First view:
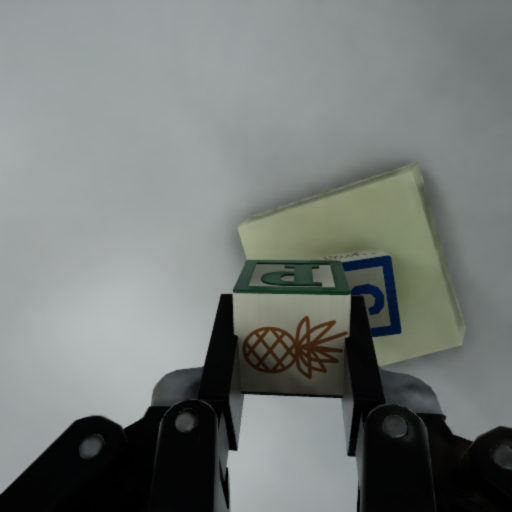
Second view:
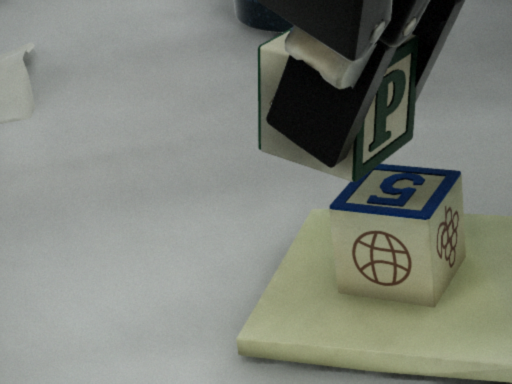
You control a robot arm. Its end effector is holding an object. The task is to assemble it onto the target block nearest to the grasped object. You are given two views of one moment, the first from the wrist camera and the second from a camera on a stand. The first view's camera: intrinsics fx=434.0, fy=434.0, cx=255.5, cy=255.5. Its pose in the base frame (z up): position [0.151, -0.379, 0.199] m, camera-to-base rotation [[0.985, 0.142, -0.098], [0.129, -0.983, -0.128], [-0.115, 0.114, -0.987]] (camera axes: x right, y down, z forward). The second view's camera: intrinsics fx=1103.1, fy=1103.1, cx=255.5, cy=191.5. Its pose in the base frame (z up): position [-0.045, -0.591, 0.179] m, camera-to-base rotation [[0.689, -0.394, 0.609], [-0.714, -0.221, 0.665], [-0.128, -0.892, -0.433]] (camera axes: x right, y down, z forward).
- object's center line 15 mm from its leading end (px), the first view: (291, 322)
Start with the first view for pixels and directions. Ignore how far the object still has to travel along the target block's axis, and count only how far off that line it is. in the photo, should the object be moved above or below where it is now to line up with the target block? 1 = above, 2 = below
2
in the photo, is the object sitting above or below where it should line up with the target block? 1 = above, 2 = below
1
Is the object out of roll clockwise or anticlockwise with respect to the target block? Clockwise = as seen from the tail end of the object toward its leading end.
clockwise
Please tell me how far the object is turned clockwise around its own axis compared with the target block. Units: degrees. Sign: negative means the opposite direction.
10
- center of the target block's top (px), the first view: (355, 300)
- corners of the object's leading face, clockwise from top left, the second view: (257, 151), (320, 110), (413, 138), (354, 183)
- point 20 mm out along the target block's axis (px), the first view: (362, 313)
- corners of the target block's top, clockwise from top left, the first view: (309, 267), (391, 254), (402, 333), (322, 344)
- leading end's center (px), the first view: (292, 304)
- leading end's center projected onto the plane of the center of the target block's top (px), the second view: (344, 220)
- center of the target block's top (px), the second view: (395, 188)
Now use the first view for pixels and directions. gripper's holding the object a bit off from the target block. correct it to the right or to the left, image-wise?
to the right
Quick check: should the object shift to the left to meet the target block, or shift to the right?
It should shift to the right.
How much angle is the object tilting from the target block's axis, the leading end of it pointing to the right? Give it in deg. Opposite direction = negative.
-1
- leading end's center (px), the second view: (336, 145)
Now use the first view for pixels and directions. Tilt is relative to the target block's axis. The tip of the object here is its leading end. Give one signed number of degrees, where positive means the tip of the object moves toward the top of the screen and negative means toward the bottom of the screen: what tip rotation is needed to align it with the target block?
-8
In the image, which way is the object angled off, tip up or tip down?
Tip up
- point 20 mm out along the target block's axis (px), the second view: (390, 123)
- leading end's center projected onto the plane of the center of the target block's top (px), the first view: (294, 290)
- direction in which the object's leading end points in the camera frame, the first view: [0.10, -0.25, 0.96]
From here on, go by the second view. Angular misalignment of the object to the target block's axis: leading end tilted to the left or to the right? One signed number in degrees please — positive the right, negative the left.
-7
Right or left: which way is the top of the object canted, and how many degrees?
Right, 7 degrees
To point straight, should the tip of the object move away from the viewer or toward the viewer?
toward
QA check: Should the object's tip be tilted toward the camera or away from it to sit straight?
The tip should be tilted 4° toward the camera.
